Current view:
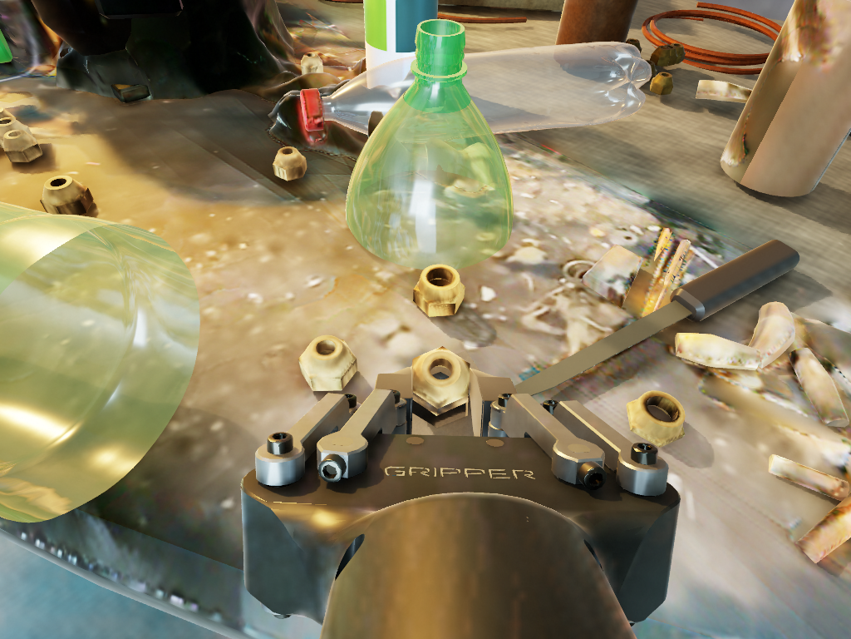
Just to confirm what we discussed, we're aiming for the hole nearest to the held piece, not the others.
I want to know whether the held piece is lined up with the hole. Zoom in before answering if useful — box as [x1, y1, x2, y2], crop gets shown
[390, 330, 530, 470]
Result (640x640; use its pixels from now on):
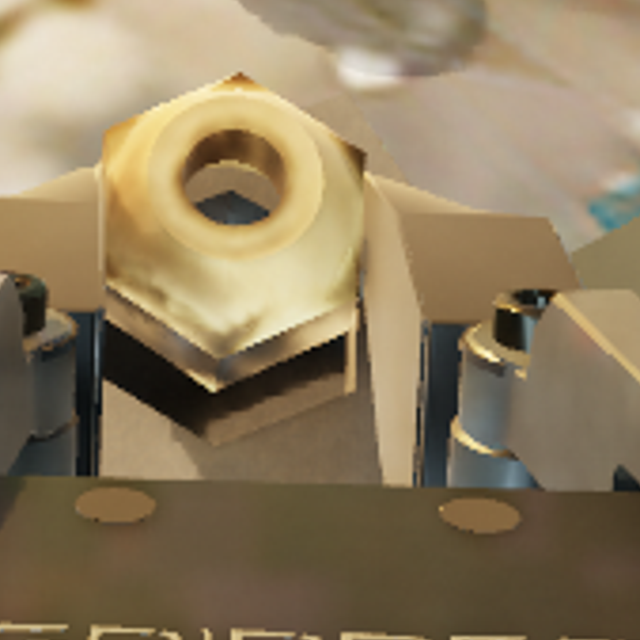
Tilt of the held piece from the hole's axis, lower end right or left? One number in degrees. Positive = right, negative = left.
-1
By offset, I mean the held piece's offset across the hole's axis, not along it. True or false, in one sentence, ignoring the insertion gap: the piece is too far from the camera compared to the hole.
True, it is too far from the camera.
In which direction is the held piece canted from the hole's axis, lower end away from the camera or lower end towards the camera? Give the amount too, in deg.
16° away
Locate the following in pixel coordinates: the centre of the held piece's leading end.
(224, 251)
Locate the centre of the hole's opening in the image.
(223, 312)
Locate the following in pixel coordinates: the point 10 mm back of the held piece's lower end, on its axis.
(229, 212)
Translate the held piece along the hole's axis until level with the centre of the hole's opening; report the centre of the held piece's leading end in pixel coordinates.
(220, 287)
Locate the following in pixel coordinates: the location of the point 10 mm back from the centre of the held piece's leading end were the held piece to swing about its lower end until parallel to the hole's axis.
(229, 186)
